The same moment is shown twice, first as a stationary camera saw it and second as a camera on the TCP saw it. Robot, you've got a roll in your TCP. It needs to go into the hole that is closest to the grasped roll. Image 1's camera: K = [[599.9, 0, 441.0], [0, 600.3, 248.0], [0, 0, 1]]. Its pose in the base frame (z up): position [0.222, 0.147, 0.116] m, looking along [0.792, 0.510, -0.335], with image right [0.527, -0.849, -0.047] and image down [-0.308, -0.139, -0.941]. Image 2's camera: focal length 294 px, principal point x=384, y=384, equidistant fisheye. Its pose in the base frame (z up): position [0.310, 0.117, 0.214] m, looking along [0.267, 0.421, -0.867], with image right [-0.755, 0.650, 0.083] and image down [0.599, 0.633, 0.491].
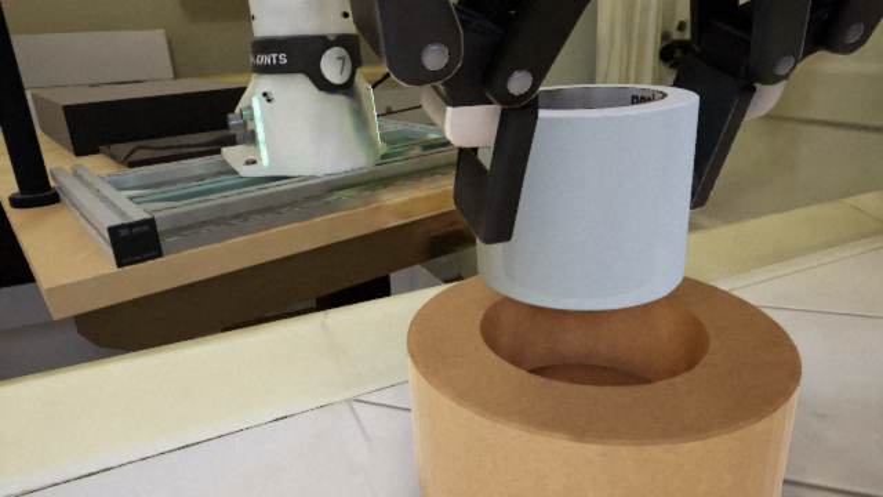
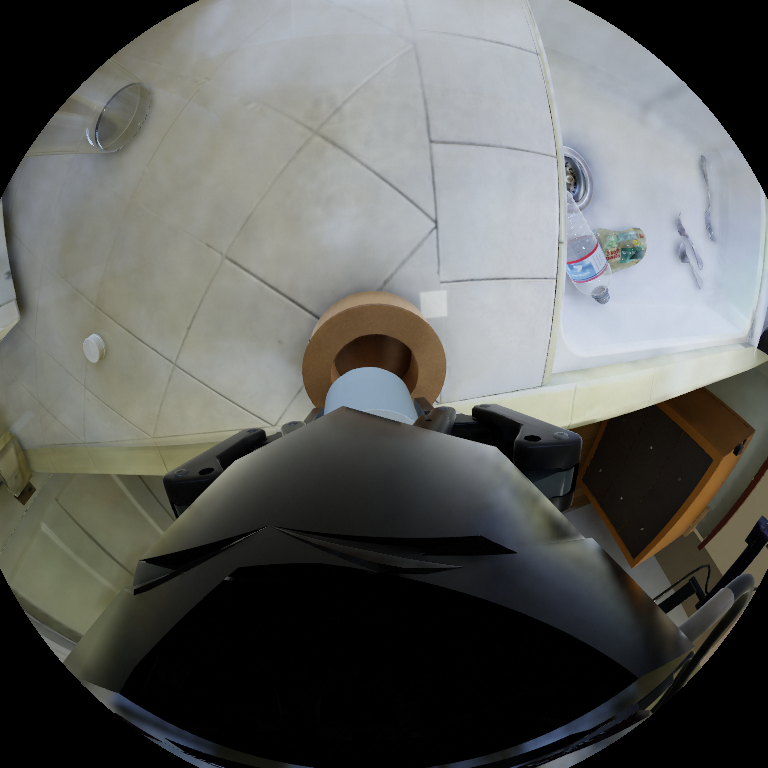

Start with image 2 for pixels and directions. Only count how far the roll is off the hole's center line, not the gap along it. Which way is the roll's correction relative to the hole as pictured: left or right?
Right
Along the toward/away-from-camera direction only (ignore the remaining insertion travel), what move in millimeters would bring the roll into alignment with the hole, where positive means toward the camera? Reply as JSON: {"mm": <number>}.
{"mm": 16.5}
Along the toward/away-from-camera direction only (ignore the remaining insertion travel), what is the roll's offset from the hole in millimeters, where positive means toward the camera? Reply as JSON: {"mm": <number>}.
{"mm": -16.5}
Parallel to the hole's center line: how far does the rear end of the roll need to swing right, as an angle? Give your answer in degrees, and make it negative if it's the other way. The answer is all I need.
-1
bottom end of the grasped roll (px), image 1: x=577, y=266
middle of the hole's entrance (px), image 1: x=589, y=325
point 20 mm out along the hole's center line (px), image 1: x=592, y=254
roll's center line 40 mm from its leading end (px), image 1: x=579, y=126
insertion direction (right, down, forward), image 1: [0.05, 0.94, 0.33]
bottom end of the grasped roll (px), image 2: x=368, y=405
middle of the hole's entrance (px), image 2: x=375, y=375
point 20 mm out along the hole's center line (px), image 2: x=377, y=391
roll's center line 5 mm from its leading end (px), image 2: x=368, y=409
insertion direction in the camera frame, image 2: [-0.08, -0.49, 0.87]
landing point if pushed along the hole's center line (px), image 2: x=367, y=397
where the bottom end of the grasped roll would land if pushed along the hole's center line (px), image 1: x=576, y=298
